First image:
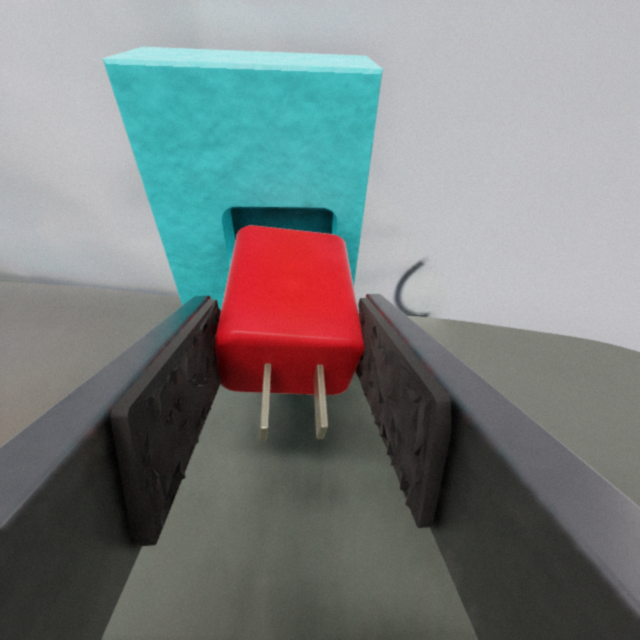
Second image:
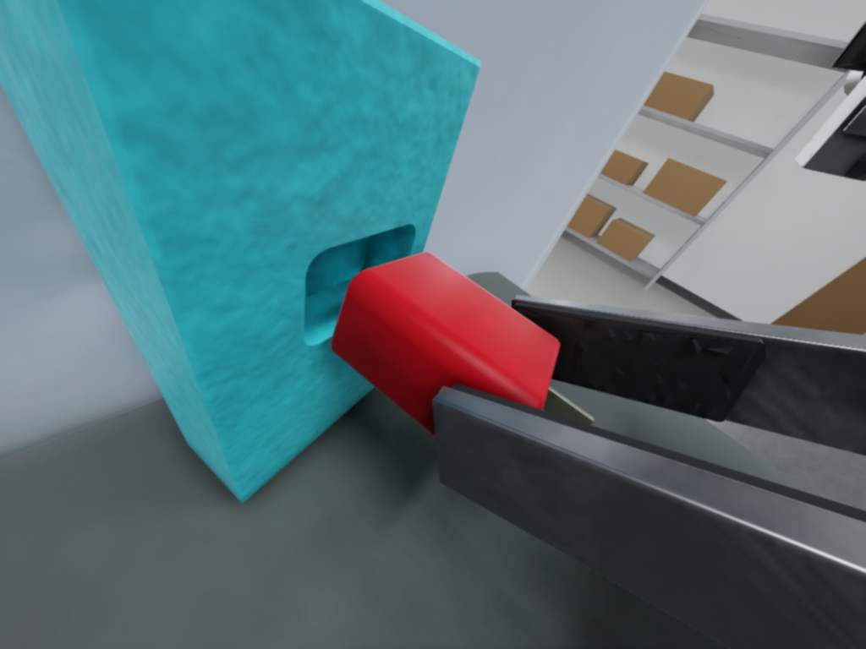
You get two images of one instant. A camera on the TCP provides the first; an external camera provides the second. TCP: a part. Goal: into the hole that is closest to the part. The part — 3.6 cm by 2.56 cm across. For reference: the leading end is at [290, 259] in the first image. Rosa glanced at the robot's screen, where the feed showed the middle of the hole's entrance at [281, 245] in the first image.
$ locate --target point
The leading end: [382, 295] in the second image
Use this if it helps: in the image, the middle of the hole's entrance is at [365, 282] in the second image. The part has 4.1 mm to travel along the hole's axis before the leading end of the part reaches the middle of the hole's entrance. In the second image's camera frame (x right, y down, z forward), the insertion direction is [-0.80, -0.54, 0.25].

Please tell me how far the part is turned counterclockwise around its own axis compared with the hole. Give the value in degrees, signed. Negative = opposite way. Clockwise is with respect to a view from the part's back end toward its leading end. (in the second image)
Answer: -6.9
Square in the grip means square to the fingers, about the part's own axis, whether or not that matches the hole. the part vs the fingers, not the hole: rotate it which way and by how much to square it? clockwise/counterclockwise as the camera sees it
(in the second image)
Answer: counterclockwise, 6.5°
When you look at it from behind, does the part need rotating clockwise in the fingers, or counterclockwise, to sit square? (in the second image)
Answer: counterclockwise
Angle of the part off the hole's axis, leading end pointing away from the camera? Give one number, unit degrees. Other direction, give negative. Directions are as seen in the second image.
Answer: -2.8
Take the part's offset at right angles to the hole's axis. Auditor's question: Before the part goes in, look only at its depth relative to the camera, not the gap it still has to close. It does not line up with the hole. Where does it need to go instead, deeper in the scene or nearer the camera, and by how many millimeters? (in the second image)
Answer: Nearer the camera, 4.4 mm
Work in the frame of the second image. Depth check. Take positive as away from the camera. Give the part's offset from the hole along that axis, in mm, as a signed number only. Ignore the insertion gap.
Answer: +4.4
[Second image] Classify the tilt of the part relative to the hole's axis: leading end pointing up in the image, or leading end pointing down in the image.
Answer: Up
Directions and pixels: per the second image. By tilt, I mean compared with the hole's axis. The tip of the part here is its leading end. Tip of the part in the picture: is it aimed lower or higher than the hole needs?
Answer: higher
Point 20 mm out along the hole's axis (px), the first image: [279, 279]
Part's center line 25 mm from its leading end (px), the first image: [289, 310]
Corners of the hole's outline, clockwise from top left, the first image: [218, 206], [338, 207], [333, 277], [231, 277]
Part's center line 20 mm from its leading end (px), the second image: [439, 338]
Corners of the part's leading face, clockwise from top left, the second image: [348, 270], [431, 247], [402, 310], [323, 353]
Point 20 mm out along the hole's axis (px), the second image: [425, 323]
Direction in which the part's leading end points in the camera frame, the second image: [-0.79, -0.59, 0.20]
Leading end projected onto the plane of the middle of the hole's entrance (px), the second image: [371, 288]
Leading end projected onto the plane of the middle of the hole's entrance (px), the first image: [290, 253]
